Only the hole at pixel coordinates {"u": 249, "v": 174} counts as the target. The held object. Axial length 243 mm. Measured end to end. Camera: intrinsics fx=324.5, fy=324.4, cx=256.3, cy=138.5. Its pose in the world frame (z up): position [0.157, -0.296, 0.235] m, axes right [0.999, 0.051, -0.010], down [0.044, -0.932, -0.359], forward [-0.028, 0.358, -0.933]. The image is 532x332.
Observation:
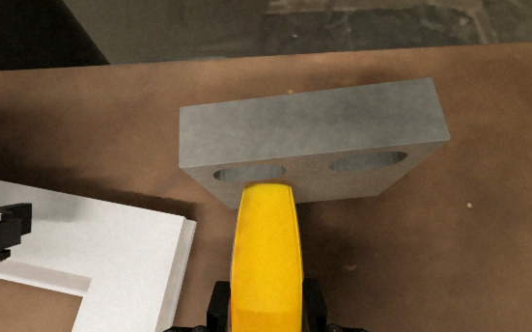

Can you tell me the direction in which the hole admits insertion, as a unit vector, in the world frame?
[-0.13, 0.99, 0.00]

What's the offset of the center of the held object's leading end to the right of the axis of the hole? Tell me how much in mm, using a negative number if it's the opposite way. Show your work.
Leading end at (267, 184), hole at (249, 174)
Gap along the axis ≈ 1.0 mm
Pushed straight in, it lands at (267, 182)
Its miss has a component of 16.5 px to the right
Scale that way ≈ 2.1 px/mm
Offset = 16.5 / 2.1 = 7.9 mm
Final answer: 7.9

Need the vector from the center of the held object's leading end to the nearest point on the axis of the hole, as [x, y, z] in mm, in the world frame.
[-8.1, -1.0, 19.6]

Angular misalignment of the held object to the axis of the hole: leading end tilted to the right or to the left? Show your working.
Leading end at (267, 184)
50 mm back along its center line: (266, 294)
If it were straight, that would be at (277, 294)
The difference has a component of 10.5 px to the left
At about 2.27 px/mm, that's 10.5 / 2.27 = 4.6 mm
Its back end leans asin(4.6 / 50) = 5° that way, so its leading end points to the right
Final answer: Right

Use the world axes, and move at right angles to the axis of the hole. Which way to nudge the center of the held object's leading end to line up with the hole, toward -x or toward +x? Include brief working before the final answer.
Move to the right ≈ -7.8 mm, along [0.99, 0.13, 0.02]
Move further from the camera ≈ -19.7 mm, along [0.02, 0.00, -1.00]
x: -7.8 × 0.99 + -19.7 × 0.02 = -8.1 mm
Final answer: -x

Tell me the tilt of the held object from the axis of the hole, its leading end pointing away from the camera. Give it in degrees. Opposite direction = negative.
6

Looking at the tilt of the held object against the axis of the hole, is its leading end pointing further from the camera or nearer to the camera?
Further

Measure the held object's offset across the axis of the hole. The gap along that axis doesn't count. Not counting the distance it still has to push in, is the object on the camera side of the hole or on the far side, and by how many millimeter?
On the far side, 19.7 mm.

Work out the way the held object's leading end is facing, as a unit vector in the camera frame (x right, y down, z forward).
[0.02, -0.89, 0.46]

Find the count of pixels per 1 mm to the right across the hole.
2.2
